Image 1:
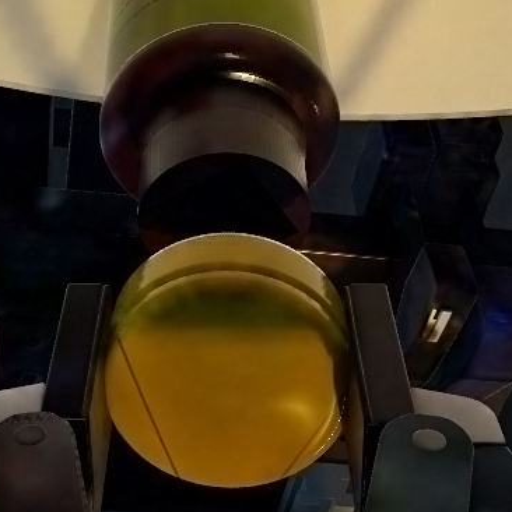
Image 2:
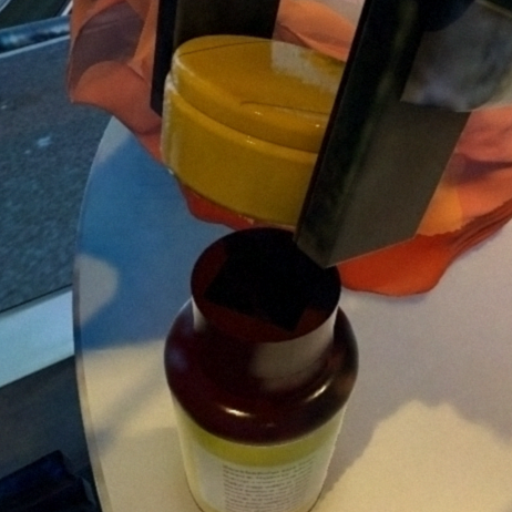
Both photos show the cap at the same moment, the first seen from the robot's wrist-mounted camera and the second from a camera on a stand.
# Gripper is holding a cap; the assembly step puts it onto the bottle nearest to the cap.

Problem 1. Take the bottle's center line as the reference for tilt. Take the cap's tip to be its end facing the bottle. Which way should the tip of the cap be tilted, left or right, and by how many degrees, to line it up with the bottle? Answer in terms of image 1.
Left, 2.4 degrees
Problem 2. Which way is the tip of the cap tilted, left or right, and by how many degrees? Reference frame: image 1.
Right, 2.4 degrees
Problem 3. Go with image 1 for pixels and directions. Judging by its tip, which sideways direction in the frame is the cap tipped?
Right
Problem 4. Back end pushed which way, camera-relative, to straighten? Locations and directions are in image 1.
Away from the camera.
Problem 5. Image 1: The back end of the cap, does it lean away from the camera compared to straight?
No
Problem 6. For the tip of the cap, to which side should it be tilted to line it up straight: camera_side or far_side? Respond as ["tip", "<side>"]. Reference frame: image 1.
["tip", "camera_side"]
